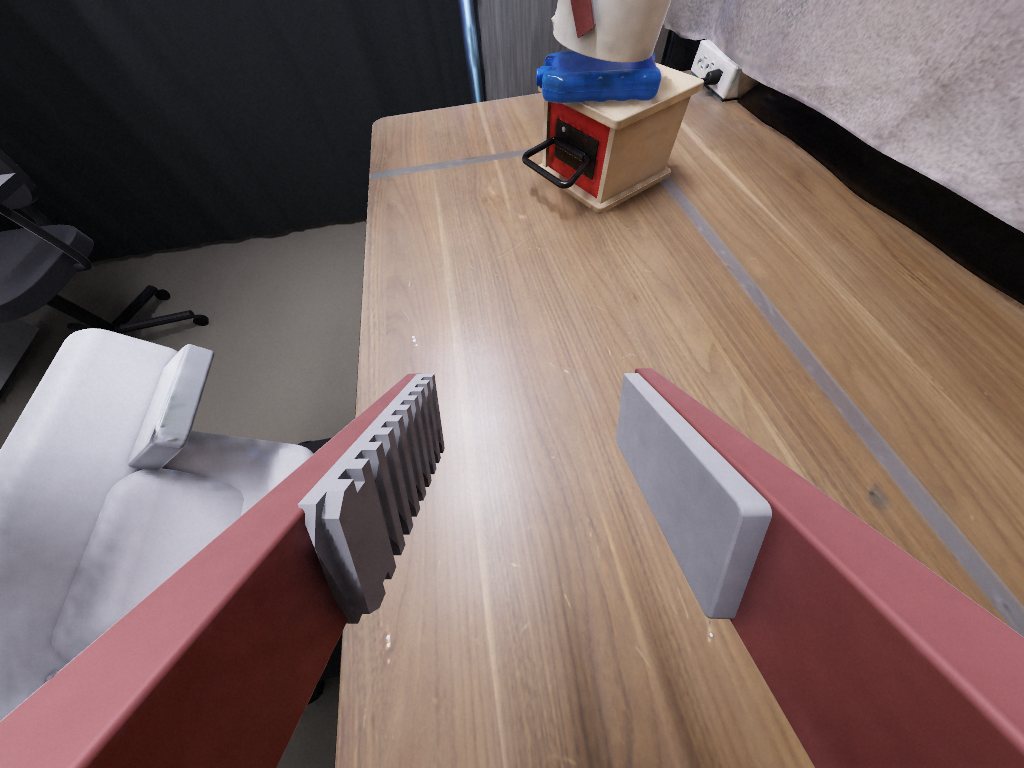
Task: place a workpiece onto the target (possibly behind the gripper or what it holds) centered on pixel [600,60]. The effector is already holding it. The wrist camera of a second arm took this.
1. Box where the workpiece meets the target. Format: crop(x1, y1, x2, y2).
crop(500, 0, 690, 190)
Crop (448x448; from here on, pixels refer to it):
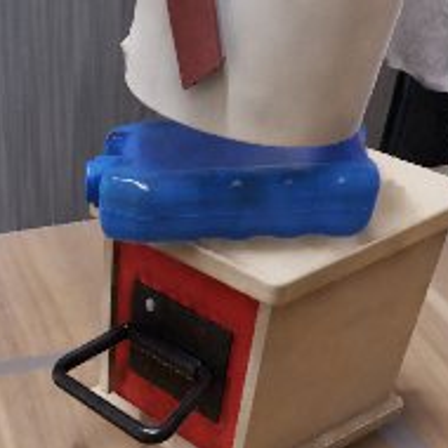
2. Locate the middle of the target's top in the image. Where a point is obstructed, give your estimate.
(237, 142)
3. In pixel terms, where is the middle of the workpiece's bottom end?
(240, 97)
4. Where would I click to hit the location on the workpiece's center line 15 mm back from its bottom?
(251, 51)
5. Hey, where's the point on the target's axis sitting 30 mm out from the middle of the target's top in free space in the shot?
(249, 53)
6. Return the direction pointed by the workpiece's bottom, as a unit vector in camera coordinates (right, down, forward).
[-0.10, 0.46, 0.88]
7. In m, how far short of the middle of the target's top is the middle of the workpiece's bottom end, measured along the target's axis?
0.014 m
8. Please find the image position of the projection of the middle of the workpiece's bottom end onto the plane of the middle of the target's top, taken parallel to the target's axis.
(234, 138)
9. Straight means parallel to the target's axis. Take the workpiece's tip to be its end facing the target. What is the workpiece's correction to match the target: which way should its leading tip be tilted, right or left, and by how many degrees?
Right, 9 degrees
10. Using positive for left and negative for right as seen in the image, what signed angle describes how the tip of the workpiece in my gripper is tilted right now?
9°
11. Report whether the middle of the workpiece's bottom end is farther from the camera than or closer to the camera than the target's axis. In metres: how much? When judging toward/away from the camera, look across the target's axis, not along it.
Hard to tell from this view: probably between 0.005 m closer and 0.007 m farther. A closer look or another angle would help.
